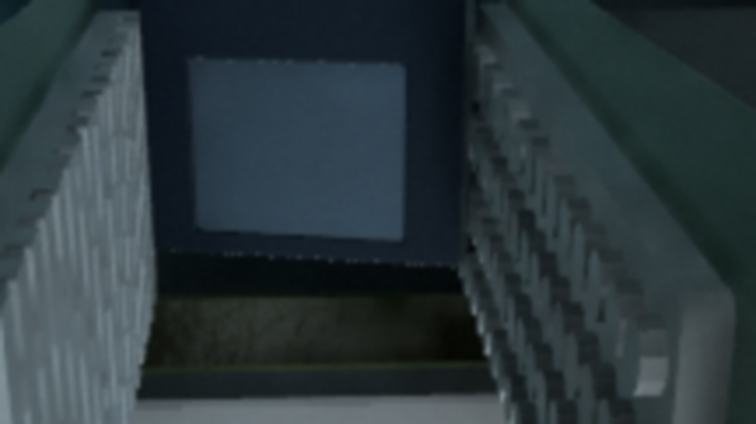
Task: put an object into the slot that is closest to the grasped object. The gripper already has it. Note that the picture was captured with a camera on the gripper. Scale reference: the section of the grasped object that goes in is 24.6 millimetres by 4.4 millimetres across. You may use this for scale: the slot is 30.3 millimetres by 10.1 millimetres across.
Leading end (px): (305, 249)
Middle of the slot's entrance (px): (314, 330)
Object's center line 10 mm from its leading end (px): (302, 118)
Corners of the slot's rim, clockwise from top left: (128, 301), (496, 294), (511, 360), (119, 368)
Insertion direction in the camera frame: [0.01, 0.79, 0.61]
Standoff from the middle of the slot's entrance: 7 mm
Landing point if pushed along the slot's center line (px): (305, 332)
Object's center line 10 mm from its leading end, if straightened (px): (304, 127)
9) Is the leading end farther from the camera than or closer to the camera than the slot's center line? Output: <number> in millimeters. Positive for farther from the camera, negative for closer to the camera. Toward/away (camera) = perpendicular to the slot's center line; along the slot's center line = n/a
0
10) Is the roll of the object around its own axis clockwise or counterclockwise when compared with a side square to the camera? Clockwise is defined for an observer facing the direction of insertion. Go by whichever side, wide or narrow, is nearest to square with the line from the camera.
Clockwise
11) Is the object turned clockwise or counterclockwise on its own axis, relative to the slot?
Clockwise
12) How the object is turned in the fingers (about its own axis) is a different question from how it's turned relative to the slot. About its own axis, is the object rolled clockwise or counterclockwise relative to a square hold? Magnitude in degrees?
15° clockwise
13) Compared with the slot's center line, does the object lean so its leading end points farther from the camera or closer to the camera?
Closer
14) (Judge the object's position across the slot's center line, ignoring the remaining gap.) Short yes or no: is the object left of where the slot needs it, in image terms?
Yes
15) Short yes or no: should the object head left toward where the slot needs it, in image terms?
No
